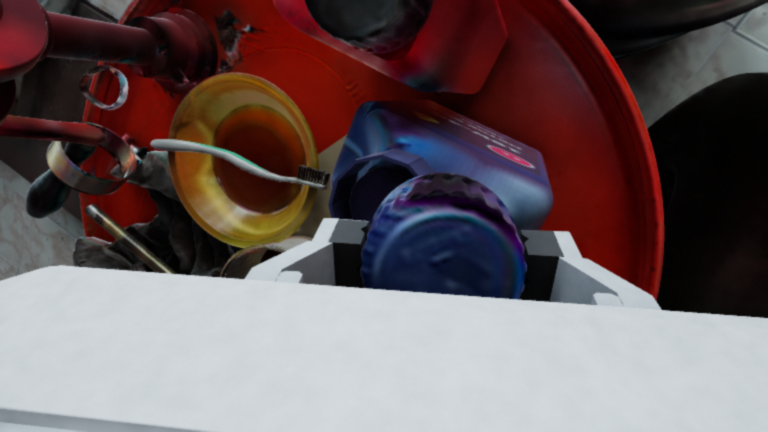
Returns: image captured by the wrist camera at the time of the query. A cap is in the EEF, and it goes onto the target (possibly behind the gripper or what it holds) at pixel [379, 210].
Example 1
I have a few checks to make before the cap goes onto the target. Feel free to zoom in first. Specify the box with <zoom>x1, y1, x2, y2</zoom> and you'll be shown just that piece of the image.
<zoom>310, 2, 740, 432</zoom>
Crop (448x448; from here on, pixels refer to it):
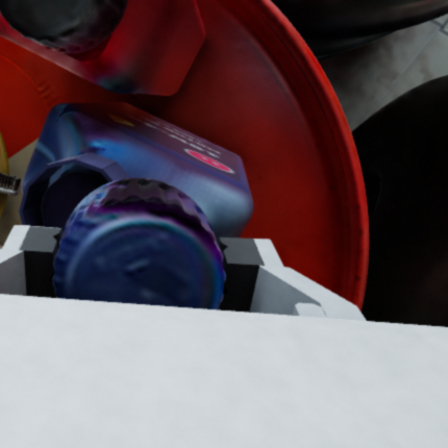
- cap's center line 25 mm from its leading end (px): (137, 281)
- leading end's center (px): (136, 253)
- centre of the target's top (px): (72, 217)
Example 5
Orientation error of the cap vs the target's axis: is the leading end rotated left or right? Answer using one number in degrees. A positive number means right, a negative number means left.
-10.5
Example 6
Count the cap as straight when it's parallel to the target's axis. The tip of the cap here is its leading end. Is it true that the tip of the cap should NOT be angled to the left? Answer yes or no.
yes
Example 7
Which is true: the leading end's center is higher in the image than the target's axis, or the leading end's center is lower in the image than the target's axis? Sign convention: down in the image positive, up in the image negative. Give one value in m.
0.005
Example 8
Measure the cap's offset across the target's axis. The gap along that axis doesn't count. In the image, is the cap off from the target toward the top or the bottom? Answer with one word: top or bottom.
bottom
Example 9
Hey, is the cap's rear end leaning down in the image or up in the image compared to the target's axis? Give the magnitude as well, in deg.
up, 1.3°
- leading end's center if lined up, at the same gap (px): (54, 230)
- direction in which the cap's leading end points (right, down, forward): [0.12, -0.23, 0.97]
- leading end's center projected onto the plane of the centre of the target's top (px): (146, 237)
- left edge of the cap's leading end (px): (61, 250)
